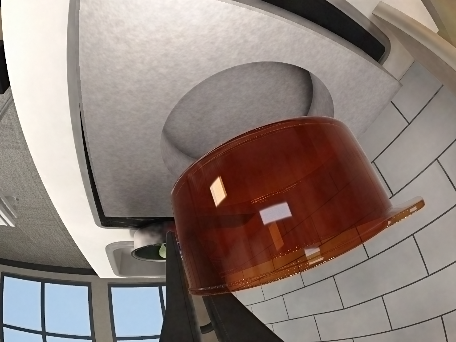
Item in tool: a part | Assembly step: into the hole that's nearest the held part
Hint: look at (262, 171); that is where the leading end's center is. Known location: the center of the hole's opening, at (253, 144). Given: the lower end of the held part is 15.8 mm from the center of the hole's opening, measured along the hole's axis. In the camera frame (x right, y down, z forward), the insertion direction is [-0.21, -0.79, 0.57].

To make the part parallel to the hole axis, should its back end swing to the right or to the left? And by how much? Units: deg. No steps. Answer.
Left, 1°

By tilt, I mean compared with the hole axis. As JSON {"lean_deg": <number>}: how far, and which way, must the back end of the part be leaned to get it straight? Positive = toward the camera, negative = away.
{"lean_deg": 14}

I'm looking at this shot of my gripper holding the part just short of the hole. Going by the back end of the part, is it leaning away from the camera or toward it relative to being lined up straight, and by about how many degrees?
Away from the camera, 14°

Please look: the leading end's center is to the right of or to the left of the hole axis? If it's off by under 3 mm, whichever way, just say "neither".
neither
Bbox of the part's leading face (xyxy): [171, 112, 344, 205]
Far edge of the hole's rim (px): (268, 184)
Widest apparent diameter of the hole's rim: 179 px
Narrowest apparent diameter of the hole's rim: 122 px
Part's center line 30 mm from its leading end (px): (288, 237)
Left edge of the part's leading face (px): (181, 202)
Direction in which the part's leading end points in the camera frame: [-0.30, -0.88, 0.37]
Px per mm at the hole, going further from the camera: 1.4
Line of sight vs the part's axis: 72°
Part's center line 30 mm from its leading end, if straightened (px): (285, 236)
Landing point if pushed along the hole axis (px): (252, 144)
